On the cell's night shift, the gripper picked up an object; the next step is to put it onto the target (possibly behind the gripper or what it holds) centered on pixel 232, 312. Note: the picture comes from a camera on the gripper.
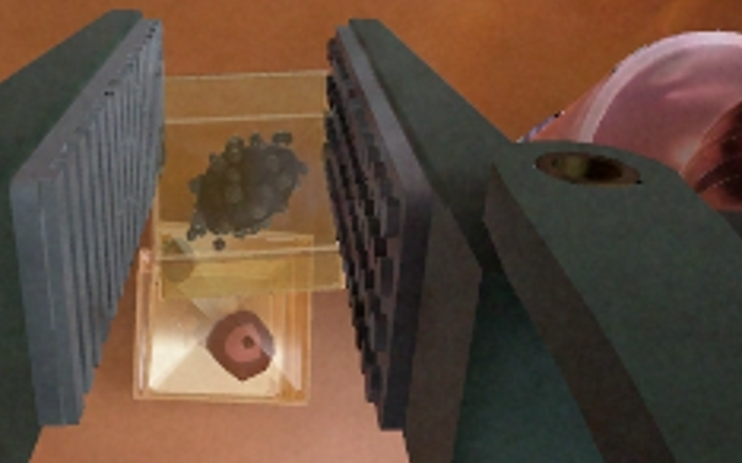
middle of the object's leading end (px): (246, 203)
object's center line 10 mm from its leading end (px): (245, 176)
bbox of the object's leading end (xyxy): [152, 113, 345, 302]
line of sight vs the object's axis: 23.6 degrees
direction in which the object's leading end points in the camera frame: [-0.06, 0.34, 0.94]
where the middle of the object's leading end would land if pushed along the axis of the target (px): (229, 227)
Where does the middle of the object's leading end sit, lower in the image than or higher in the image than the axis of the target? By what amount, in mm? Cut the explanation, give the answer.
16 mm higher
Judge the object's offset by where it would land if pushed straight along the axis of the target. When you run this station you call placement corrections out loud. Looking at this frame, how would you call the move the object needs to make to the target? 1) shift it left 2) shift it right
2
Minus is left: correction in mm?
1 mm
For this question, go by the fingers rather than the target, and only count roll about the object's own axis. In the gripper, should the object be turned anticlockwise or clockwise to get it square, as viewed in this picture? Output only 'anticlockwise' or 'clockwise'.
clockwise
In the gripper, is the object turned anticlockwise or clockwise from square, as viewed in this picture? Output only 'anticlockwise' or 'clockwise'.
anticlockwise
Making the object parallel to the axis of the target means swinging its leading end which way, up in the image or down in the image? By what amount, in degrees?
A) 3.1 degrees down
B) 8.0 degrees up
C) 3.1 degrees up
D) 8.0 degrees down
B
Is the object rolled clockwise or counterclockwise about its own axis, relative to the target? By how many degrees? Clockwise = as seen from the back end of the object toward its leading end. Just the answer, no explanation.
5.5 degrees counterclockwise
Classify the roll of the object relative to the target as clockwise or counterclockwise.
counterclockwise
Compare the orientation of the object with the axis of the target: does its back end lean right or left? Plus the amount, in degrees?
11.2 degrees left
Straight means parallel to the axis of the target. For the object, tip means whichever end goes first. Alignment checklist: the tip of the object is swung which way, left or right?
right
